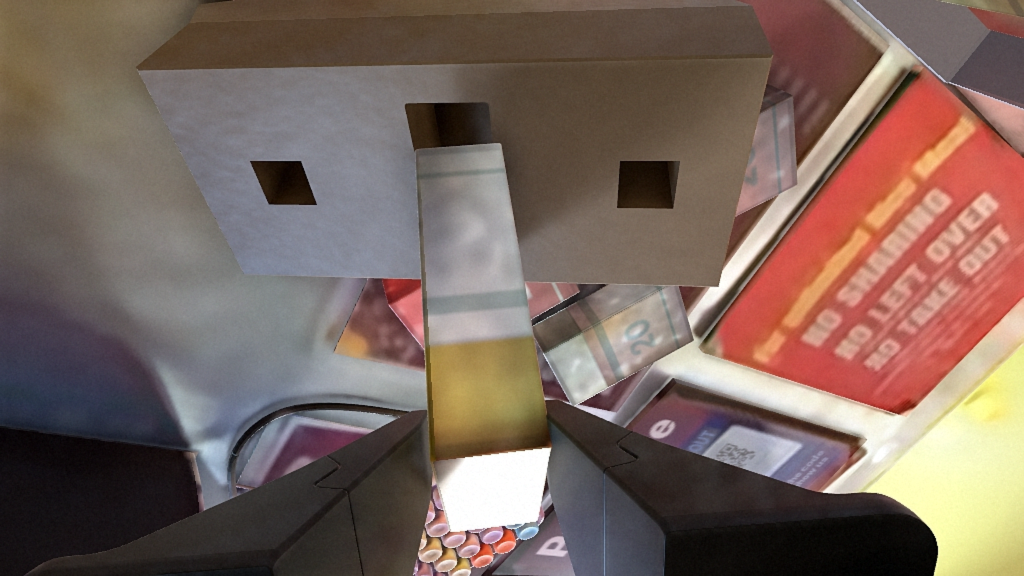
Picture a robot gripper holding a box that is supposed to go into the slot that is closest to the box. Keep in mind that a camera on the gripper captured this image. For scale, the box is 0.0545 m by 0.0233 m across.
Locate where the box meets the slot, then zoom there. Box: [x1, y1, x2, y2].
[190, 26, 740, 576]
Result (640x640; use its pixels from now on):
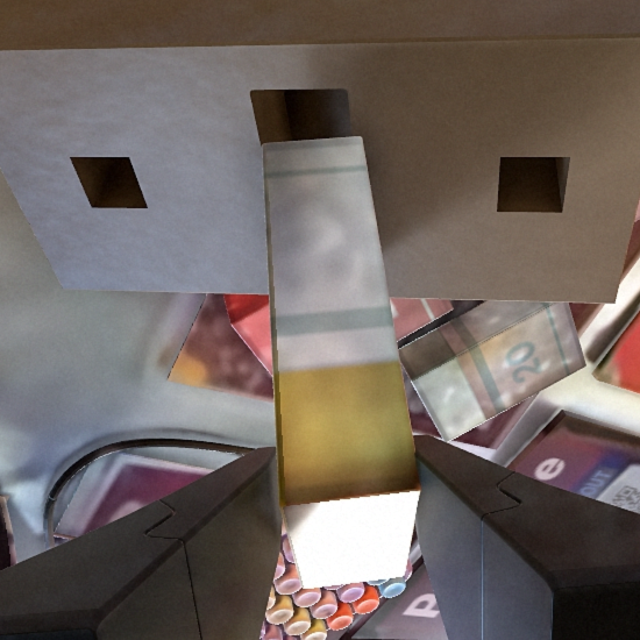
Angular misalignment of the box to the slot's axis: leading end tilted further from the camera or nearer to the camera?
nearer
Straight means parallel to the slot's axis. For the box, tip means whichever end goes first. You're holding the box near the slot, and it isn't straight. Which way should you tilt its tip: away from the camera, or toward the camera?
away
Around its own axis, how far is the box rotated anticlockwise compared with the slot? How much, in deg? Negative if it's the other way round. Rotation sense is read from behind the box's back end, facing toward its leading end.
-5
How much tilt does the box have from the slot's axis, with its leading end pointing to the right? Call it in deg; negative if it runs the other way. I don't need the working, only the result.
-16
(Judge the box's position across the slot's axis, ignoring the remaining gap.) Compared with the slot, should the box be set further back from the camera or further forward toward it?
Further forward
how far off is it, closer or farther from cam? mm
farther, 2 mm
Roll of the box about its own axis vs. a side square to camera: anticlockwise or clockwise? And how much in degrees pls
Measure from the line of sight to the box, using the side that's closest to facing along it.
clockwise, 1°
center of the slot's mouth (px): (312, 184)
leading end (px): (317, 218)
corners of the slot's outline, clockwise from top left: (248, 89), (347, 88), (365, 262), (285, 261)
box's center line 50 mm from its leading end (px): (335, 387)
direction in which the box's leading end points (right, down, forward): [-0.12, -0.81, 0.57]
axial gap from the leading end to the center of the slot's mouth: 11 mm
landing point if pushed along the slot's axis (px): (324, 193)
